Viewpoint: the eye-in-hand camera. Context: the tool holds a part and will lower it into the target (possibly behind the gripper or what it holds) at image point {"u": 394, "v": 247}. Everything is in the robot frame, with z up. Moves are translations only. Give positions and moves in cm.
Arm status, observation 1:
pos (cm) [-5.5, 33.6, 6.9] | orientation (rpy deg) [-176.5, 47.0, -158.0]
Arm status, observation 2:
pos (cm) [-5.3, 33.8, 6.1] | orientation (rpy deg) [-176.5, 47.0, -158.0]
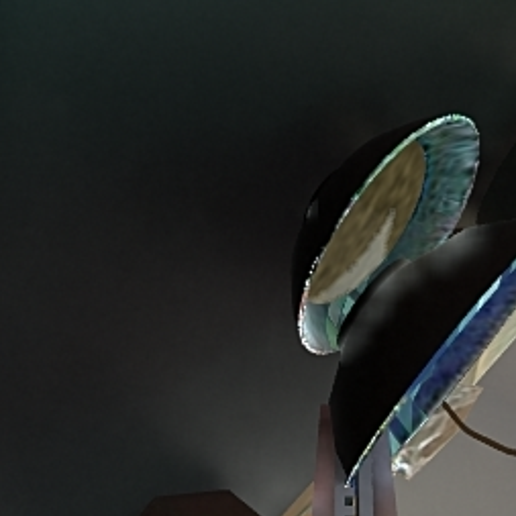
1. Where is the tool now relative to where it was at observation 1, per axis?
[0.2, 0.2, -0.8]
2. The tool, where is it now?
[-5.3, 33.8, 6.1]
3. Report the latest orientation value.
[-176.5, 47.0, -158.0]
